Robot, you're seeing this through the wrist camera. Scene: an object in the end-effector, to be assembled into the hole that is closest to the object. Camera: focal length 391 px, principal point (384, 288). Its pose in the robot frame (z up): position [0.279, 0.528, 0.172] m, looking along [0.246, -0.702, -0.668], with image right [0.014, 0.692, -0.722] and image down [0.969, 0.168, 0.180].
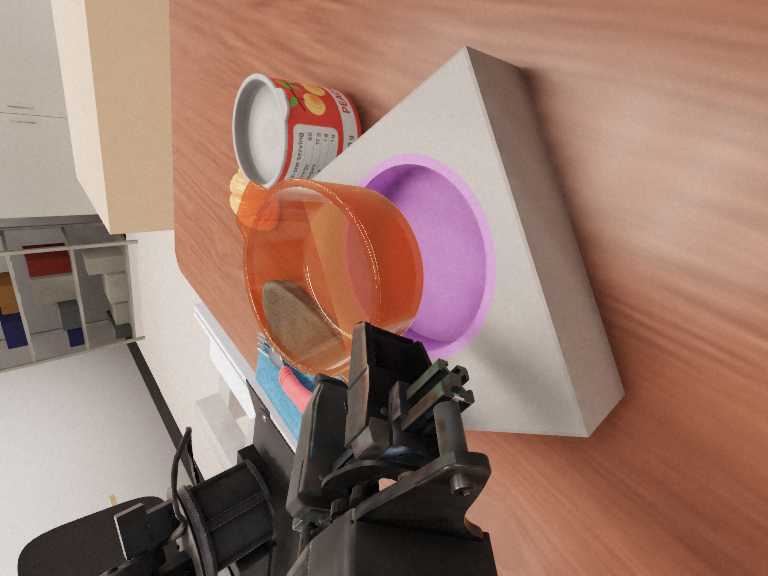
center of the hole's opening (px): (405, 261)
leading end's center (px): (358, 269)
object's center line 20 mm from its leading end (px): (329, 275)
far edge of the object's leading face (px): (307, 279)
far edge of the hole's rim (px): (349, 272)
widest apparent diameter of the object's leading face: 159 px
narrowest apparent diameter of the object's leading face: 118 px
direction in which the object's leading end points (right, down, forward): [0.62, -0.18, 0.77]
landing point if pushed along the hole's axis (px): (366, 267)
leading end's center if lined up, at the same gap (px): (396, 263)
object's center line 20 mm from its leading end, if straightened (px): (325, 275)
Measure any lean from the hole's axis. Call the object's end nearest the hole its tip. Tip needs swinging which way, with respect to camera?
Toward the camera.
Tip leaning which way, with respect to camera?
Away from the camera.
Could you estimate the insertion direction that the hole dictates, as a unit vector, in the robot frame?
[0.00, 0.00, -1.00]
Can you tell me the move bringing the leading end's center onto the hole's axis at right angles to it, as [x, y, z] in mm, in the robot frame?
[-6.7, 27.3, 0.0]
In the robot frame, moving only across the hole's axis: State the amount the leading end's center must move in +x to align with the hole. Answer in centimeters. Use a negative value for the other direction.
-0.67
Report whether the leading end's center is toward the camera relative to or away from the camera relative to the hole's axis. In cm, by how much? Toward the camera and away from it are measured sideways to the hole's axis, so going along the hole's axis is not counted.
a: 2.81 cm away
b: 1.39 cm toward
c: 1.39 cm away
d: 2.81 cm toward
a
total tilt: 8°
